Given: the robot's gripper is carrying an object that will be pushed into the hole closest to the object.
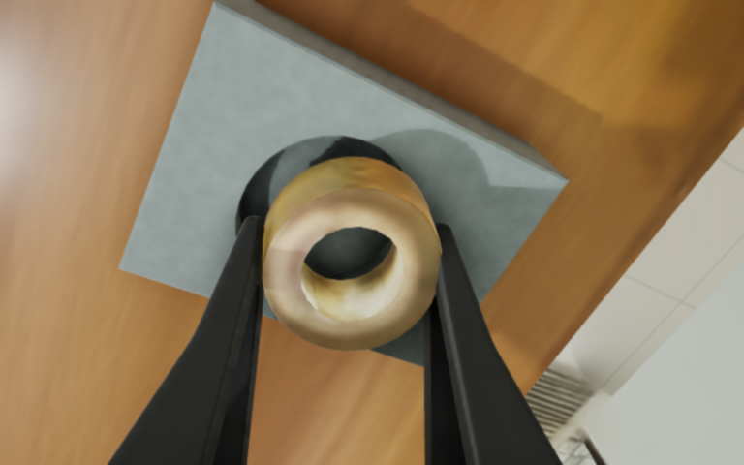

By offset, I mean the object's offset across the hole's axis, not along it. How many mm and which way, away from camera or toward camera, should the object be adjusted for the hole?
3.3 mm toward the camera.
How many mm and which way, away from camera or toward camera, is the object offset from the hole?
3.3 mm away from the camera.
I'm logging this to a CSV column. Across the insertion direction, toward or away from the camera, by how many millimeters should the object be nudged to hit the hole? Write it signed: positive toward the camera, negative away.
3.3
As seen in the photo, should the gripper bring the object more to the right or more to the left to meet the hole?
It should bring it more to the left.
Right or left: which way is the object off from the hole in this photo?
It's off to the right.
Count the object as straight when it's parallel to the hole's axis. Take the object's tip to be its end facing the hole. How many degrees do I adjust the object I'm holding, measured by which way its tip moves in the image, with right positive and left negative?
-4°
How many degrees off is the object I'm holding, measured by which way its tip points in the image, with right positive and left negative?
4°
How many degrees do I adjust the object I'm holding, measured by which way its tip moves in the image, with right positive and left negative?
-4°
